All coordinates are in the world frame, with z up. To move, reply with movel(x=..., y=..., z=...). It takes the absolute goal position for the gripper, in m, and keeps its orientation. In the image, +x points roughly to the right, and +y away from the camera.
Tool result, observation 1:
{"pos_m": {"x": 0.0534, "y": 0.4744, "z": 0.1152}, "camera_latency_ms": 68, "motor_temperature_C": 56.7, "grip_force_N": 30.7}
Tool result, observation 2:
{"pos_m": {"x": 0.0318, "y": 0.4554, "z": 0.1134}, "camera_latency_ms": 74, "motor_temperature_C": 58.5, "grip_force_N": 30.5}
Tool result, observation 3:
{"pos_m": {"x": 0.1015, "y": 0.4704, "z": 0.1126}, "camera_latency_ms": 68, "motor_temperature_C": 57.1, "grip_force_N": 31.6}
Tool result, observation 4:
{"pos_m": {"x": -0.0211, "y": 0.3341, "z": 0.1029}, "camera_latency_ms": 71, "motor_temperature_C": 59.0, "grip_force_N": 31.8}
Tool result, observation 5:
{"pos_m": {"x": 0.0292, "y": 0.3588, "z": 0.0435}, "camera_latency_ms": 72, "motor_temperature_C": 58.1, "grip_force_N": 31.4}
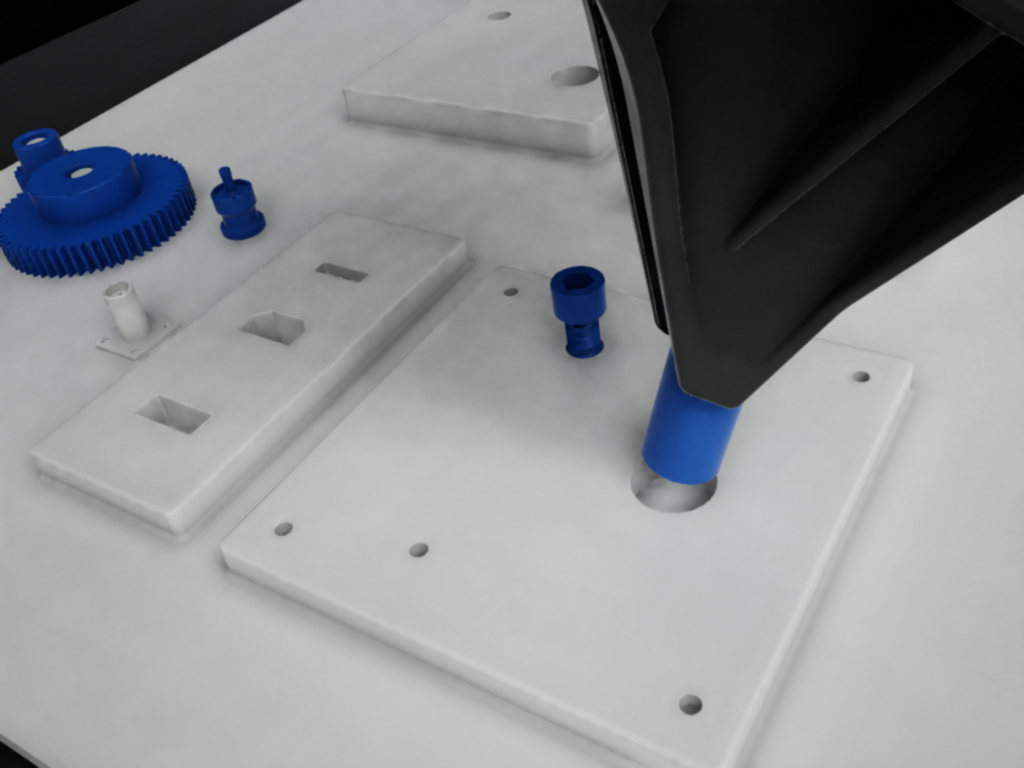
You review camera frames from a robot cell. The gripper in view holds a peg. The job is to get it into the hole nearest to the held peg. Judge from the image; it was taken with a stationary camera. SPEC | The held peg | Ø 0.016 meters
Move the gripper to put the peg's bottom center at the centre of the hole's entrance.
movel(x=0.0276, y=0.3579, z=0.0381)

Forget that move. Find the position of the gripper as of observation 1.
{"x": 0.0534, "y": 0.4744, "z": 0.1152}

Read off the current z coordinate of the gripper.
0.0435
